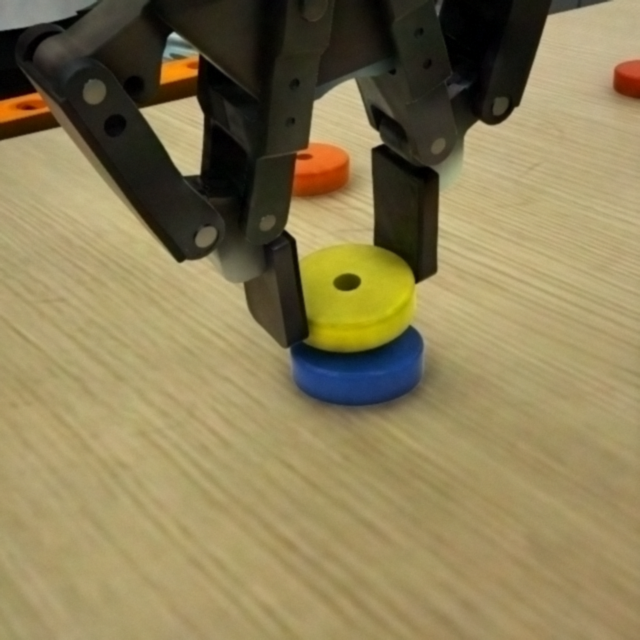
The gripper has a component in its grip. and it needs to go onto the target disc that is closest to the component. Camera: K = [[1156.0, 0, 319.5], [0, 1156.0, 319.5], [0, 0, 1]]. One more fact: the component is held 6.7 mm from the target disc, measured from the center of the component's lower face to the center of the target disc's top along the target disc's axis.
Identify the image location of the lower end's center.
(350, 310)

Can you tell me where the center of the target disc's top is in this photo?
(356, 341)

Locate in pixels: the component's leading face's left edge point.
(285, 314)

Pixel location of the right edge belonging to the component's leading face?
(416, 306)

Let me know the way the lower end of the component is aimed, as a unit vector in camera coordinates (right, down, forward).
[0.09, 0.76, 0.64]

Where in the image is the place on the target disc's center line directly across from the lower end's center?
(356, 319)

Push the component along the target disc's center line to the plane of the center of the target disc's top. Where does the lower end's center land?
(351, 331)

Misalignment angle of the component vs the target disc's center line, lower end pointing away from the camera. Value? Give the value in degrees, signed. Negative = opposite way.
12.9

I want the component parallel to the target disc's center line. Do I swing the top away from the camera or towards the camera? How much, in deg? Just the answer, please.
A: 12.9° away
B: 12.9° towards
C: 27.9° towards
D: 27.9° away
A

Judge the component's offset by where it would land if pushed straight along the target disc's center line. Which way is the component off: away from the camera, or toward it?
away

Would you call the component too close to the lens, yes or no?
No

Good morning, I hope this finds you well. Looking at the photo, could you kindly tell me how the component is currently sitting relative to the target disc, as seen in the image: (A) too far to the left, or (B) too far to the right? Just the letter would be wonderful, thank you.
A

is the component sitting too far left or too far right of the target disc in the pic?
too far left

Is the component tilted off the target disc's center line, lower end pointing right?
Yes

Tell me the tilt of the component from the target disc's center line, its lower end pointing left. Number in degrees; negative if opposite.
-2.8
